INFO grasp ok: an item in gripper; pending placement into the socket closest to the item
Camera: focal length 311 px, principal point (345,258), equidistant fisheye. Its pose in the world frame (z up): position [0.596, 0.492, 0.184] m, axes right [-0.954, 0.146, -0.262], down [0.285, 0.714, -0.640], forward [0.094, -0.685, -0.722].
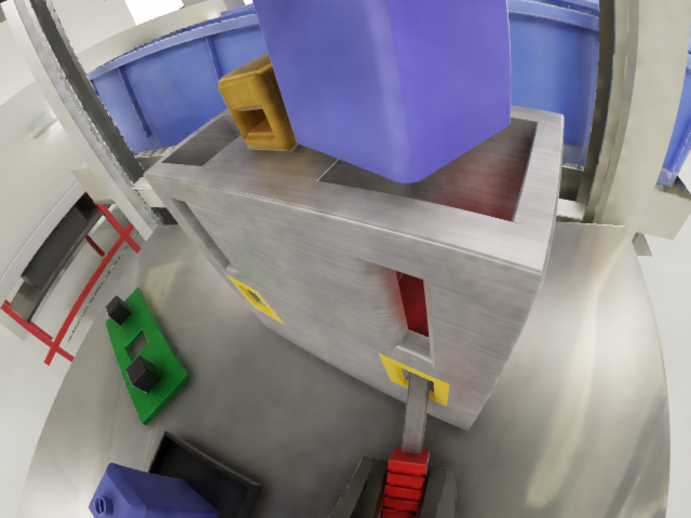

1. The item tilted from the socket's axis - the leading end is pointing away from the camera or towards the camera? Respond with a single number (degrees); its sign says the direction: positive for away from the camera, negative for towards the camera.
-5
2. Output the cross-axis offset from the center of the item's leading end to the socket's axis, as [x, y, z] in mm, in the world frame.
[-7.7, 5.9, 0.0]
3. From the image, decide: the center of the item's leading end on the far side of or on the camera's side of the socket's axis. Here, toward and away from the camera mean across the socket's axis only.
Far side
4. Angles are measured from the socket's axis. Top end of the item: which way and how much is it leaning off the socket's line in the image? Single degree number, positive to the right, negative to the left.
3°
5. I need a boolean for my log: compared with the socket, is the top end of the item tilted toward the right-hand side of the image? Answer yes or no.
yes
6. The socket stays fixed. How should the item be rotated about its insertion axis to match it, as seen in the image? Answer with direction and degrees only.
counterclockwise 17 degrees
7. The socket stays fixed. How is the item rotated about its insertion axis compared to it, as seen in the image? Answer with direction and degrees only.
clockwise 17 degrees
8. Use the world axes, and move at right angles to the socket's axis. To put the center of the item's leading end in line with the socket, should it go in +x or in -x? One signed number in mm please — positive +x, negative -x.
-7.7
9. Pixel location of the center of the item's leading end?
(401,127)
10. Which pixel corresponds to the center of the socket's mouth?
(438,143)
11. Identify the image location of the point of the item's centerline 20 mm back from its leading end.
(389,54)
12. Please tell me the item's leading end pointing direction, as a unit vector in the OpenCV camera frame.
[0.21, 0.70, 0.68]
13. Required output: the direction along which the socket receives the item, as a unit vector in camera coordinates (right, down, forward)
[0.26, 0.64, 0.72]
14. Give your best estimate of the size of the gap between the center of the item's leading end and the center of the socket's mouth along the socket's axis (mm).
4.3
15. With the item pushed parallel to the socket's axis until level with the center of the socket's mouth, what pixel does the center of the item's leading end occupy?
(404,141)
